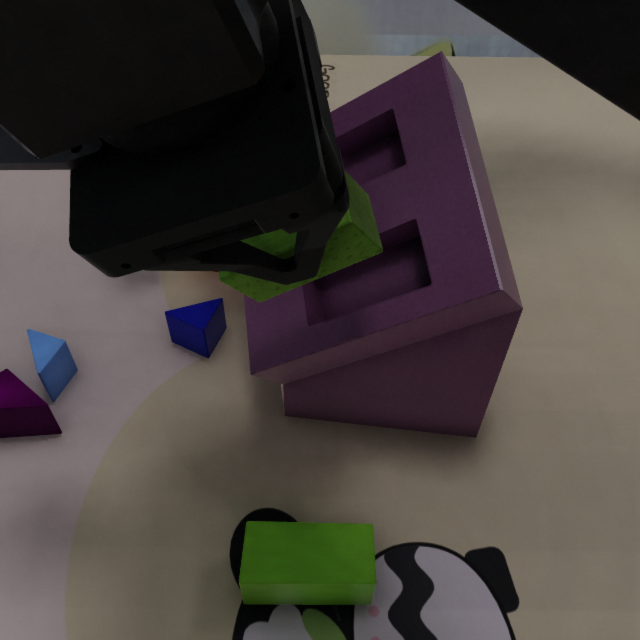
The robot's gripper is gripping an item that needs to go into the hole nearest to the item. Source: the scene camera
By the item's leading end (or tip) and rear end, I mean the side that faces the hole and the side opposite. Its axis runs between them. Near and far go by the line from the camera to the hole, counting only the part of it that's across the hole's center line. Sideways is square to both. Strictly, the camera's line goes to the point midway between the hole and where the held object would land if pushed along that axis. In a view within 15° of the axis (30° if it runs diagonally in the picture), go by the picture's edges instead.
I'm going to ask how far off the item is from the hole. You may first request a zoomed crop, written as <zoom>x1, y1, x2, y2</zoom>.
<zoom>170, 90, 510, 430</zoom>
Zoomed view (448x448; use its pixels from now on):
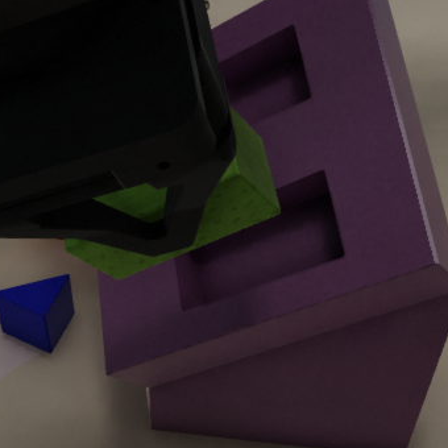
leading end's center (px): [188, 212]
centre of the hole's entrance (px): [251, 243]
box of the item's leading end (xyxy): [107, 137, 282, 284]
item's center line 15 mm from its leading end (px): [163, 193]
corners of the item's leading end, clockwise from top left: [107, 211], [264, 137], [282, 213], [116, 284]
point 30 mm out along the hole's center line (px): [206, 215]
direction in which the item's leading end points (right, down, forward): [0.50, 0.30, 0.81]
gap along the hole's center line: 40.7 mm
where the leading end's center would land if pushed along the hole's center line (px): [251, 251]

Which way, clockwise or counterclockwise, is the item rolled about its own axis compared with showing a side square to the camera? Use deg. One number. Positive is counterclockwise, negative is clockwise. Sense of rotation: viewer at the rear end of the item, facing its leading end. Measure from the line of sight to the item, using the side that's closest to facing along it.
-36

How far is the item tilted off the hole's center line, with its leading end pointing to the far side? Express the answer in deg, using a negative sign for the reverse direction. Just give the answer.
1

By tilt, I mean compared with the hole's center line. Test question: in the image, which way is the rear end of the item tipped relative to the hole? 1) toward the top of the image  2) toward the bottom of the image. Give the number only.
1

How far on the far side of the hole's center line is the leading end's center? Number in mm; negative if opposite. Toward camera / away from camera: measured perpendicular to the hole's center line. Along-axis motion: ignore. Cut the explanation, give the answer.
-1.9

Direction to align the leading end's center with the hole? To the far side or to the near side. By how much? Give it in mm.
far side, 1.9 mm

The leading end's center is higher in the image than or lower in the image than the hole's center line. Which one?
lower

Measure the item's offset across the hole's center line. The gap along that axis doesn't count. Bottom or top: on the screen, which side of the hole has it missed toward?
bottom

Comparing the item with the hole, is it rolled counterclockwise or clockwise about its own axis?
counterclockwise

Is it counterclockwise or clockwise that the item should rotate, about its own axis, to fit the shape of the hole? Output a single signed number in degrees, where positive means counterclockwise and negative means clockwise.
-3
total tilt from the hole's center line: 4 degrees
